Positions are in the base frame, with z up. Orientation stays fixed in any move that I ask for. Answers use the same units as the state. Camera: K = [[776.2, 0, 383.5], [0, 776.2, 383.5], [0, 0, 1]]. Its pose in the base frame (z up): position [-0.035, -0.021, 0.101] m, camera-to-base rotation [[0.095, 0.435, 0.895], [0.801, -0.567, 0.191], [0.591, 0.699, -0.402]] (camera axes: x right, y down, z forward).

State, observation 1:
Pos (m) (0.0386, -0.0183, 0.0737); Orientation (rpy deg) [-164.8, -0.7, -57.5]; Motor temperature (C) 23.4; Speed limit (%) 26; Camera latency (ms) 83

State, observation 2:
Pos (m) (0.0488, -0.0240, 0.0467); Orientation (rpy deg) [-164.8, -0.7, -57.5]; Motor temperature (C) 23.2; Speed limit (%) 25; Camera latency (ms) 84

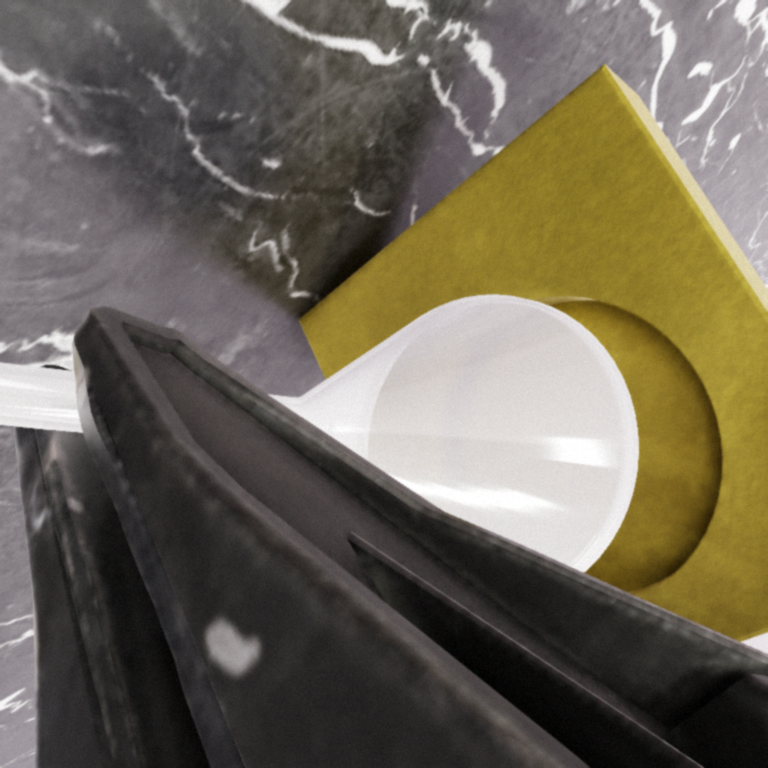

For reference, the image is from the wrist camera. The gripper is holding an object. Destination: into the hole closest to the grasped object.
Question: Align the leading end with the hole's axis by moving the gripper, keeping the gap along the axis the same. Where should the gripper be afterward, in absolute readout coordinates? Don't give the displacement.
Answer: (0.0443, -0.0184, 0.0556)
